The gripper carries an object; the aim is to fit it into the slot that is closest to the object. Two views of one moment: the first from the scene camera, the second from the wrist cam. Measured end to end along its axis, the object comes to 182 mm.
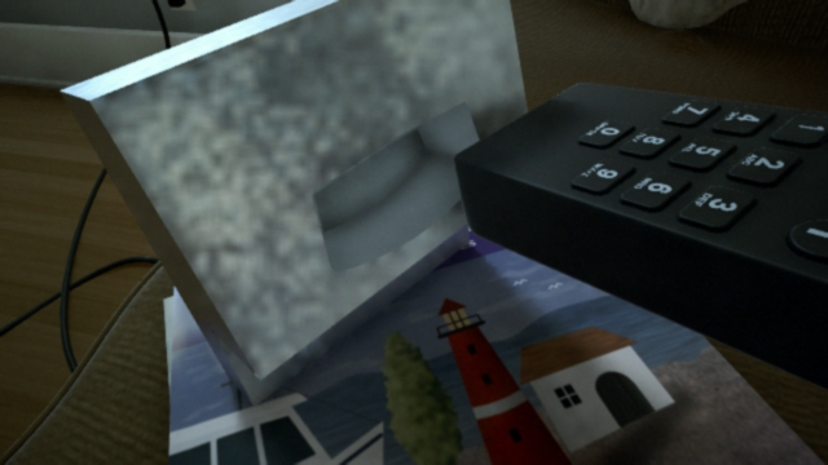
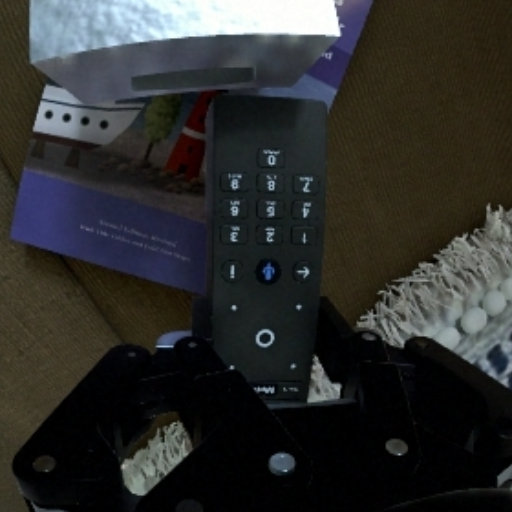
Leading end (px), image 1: (522, 157)
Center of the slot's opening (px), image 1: (409, 187)
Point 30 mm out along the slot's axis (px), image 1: (514, 218)
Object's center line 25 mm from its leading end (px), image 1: (612, 182)
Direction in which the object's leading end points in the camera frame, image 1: [-0.58, -0.31, 0.75]
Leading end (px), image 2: (266, 100)
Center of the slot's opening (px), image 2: (193, 79)
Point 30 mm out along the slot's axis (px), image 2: (200, 154)
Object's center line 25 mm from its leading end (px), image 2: (266, 161)
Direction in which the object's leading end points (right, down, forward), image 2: [0.00, -0.97, -0.24]
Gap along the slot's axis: 8.9 mm
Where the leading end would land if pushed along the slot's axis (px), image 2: (264, 79)
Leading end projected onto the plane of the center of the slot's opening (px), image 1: (494, 152)

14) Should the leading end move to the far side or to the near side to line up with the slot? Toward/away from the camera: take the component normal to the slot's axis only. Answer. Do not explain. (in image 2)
Near side

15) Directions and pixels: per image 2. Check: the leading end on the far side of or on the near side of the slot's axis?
Far side

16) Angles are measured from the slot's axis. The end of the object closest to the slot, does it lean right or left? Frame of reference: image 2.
It leans right.

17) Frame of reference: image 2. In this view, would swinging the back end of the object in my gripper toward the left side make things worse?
Yes

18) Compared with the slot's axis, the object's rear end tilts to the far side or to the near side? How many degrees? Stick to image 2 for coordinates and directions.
Far side, 1 degree
